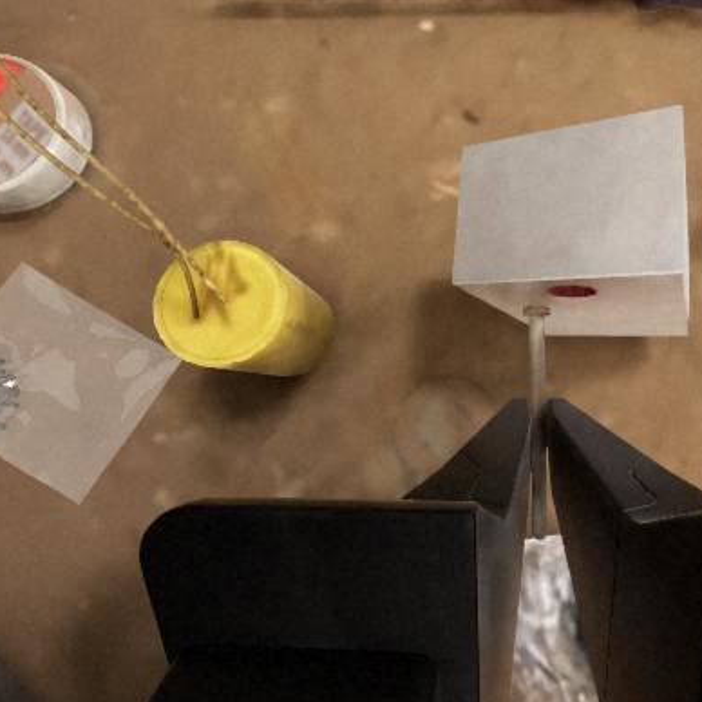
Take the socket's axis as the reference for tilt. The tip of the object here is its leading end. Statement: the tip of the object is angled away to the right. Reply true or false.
false
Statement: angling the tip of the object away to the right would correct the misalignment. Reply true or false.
true
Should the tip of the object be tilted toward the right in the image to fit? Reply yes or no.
yes
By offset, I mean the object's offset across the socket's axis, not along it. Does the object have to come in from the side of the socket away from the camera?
No
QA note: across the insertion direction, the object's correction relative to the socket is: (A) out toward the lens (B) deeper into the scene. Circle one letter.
B
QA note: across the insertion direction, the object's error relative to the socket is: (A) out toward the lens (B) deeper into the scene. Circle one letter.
A
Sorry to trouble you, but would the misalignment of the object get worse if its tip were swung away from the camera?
No
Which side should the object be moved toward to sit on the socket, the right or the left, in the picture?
right
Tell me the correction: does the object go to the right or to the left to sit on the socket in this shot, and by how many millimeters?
To the right, 8.6 millimeters
